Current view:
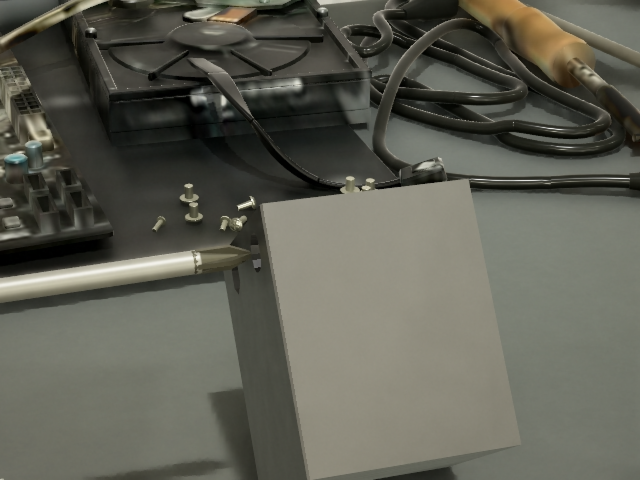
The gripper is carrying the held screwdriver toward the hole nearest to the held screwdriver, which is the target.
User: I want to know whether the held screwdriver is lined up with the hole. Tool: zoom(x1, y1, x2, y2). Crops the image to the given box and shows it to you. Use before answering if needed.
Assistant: zoom(160, 180, 310, 330)
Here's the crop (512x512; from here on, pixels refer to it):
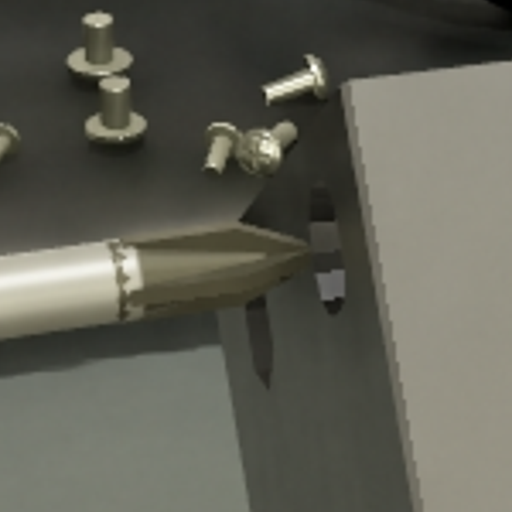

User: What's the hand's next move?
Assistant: It's lined up and straight, so slide it straight in.

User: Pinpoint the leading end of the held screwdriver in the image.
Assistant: (308, 253)

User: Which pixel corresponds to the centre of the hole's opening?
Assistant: (326, 249)

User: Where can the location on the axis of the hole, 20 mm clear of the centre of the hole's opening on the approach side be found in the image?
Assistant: (40, 285)

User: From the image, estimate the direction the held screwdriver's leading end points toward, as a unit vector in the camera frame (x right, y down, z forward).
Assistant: [0.96, -0.14, 0.24]

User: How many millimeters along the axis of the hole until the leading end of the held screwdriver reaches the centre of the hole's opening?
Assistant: 1 mm

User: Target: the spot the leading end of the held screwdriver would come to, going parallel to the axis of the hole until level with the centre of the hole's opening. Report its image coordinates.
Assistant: (327, 251)
